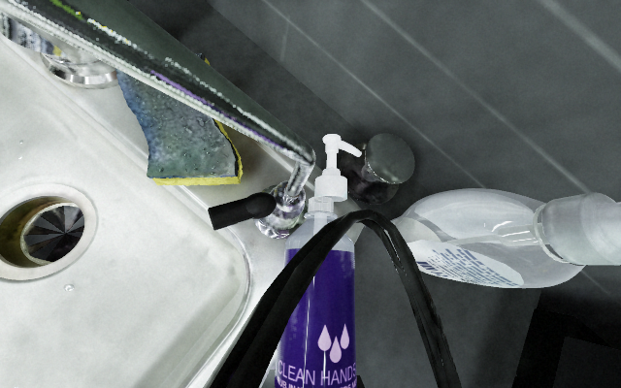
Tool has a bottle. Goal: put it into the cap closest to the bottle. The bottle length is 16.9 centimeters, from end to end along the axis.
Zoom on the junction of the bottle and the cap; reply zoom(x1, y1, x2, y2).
zoom(270, 170, 390, 290)
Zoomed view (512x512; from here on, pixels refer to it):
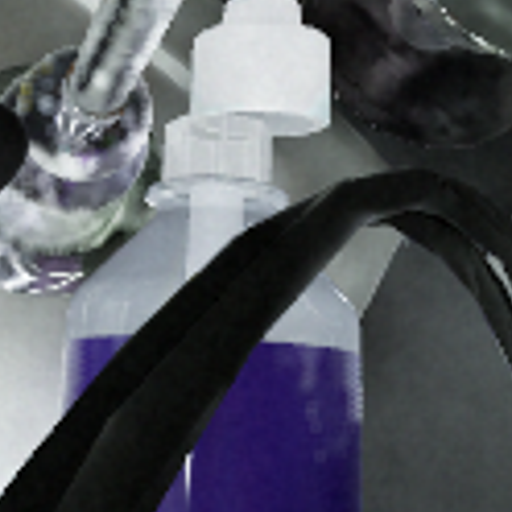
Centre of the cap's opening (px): [259, 123]
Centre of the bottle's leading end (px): [218, 128]
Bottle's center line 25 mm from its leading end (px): [213, 271]
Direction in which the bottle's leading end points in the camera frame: [0.05, -0.95, 0.32]
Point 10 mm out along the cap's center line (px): [258, 178]
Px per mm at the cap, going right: 5.6
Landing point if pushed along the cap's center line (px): [218, 117]

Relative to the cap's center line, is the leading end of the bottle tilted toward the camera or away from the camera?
Away

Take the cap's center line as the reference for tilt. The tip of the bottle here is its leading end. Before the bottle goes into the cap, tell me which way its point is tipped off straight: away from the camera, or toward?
Away

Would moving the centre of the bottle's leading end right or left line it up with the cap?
Right

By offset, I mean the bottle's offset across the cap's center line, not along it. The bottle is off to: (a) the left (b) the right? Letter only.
a

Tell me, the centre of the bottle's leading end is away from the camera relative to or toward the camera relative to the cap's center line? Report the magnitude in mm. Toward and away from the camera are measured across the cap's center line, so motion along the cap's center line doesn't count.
Can't tell exactly from this view: somewhere between 14.0 mm toward and 1.0 mm away. I'd look again from closer, or from another side.
